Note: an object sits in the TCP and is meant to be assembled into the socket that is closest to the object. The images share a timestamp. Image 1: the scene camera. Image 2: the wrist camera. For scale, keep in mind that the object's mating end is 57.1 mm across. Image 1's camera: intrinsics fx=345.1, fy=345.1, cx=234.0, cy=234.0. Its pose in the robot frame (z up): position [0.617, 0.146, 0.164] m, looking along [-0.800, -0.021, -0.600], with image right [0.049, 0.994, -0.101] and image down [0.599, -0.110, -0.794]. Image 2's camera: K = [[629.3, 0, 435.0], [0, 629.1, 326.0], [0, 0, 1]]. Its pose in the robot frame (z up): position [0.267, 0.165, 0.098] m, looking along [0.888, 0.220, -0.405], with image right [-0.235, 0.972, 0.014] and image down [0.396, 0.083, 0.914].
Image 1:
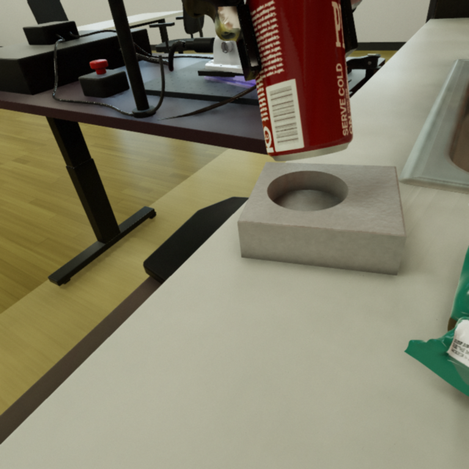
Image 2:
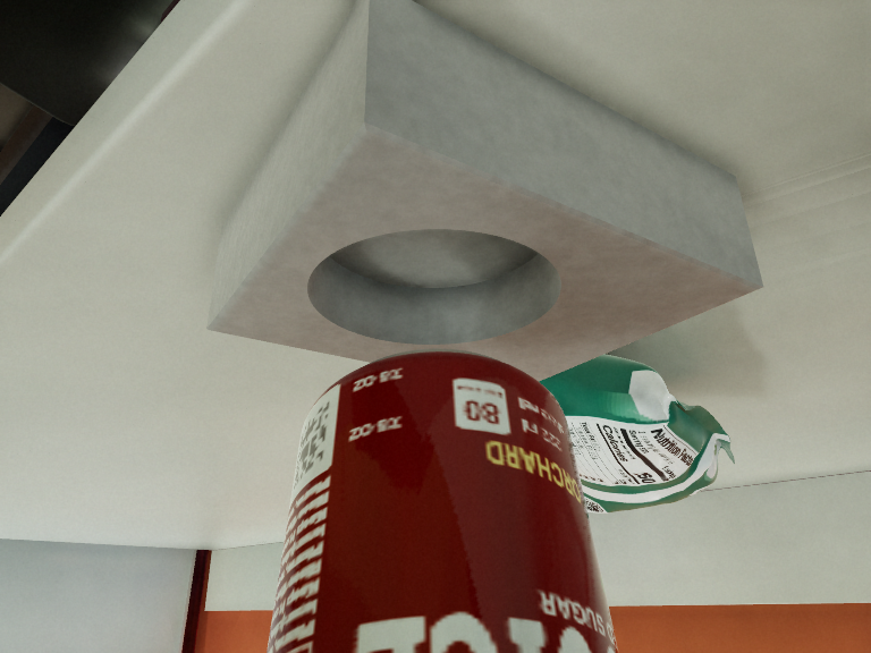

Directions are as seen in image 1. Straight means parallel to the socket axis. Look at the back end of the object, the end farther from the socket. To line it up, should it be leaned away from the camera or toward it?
Toward it
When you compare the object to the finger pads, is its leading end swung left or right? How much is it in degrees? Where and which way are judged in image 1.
Left, 2 degrees
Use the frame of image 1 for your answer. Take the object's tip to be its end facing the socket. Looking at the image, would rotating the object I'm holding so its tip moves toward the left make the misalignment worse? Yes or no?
No
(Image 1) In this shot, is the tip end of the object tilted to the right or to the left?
It's tilted to the right.
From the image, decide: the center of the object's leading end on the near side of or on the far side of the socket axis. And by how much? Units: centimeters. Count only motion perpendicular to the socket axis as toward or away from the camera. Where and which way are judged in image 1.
Near side, 0.38 cm
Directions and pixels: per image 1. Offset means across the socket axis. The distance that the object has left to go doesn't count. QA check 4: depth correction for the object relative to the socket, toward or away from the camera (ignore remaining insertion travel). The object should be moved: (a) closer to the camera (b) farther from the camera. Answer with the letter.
b
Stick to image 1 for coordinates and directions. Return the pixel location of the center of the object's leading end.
(310, 154)
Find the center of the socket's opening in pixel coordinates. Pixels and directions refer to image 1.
(306, 189)
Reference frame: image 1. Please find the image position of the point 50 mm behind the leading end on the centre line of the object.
(300, 76)
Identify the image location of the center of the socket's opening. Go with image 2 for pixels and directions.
(434, 297)
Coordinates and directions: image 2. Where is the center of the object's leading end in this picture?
(434, 422)
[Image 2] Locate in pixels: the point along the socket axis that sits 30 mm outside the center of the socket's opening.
(436, 421)
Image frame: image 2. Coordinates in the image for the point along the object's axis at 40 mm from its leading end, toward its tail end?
(440, 603)
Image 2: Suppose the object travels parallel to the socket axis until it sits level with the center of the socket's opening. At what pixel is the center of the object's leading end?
(432, 305)
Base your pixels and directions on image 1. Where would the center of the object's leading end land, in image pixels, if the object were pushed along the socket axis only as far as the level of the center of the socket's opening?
(308, 191)
